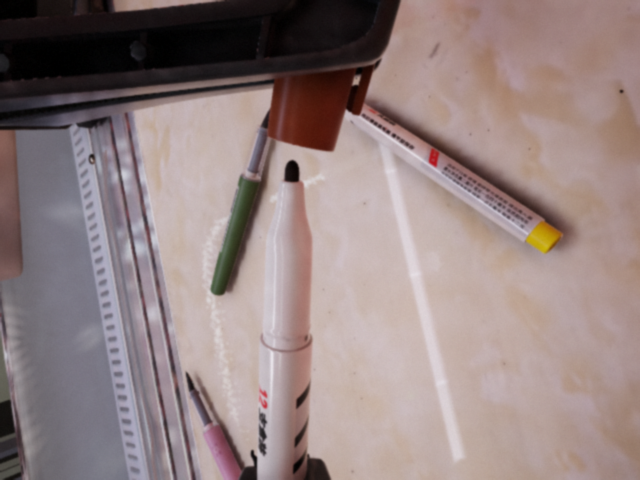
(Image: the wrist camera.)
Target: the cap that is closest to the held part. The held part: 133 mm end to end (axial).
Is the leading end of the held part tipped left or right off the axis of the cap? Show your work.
Leading end at (292, 160)
50 mm back along its center line: (283, 413)
If it were straight, that would be at (241, 410)
The difference has a component of 42.6 px right
At about 5.04 px/mm, that's 42.6 / 5.04 = 8.5 mm
Its back end leans asin(8.5 / 50) = 10° that way, so its leading end points left
=> Left
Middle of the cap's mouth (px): (300, 144)
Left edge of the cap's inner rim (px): (270, 137)
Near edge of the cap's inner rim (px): (300, 146)
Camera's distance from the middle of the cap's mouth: 6.5 cm
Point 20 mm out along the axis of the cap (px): (275, 262)
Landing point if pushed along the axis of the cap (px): (296, 141)
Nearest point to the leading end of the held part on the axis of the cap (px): (296, 162)
